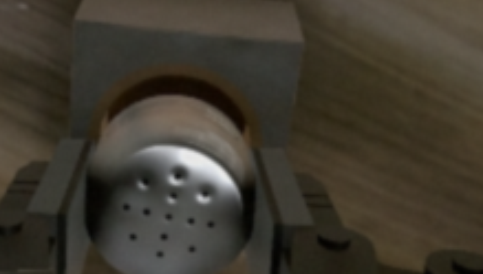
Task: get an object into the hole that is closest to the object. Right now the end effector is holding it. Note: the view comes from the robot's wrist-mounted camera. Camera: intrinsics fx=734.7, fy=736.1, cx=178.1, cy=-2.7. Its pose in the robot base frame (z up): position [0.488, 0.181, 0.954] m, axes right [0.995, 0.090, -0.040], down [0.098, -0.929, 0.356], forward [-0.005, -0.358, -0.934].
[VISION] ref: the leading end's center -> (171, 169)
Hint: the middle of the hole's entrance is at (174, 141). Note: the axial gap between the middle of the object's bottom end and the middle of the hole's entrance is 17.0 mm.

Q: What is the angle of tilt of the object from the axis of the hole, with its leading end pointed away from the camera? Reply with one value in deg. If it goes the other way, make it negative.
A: 9.7
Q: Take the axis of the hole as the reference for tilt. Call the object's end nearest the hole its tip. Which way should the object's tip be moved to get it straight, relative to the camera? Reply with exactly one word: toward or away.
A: toward
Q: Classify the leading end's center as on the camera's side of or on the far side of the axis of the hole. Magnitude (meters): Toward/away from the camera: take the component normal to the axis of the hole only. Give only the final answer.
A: Camera's side, 0.0037 m
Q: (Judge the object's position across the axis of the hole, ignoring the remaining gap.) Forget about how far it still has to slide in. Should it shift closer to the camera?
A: No
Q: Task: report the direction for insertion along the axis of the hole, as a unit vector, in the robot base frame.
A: [0.00, 0.00, -1.00]
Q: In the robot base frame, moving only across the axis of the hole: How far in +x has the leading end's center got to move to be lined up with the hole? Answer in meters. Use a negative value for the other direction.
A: 0.0002
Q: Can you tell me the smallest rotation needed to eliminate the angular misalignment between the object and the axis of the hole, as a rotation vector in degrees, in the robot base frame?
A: [10, 0, 0]
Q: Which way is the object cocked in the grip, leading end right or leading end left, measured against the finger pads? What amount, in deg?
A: Right, 0.9 deg
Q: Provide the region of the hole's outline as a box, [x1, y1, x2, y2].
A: [100, 75, 249, 203]
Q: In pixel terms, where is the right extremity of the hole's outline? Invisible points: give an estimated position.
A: (249, 148)
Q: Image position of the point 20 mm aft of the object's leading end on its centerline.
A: (168, 215)
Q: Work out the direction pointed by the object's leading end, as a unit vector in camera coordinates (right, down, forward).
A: [0.02, -0.20, 0.98]
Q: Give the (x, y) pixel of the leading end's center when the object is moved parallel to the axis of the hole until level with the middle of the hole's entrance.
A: (175, 128)
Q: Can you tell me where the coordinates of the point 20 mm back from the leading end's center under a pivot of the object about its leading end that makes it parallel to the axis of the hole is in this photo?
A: (166, 231)
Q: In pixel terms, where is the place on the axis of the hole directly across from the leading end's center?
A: (171, 184)
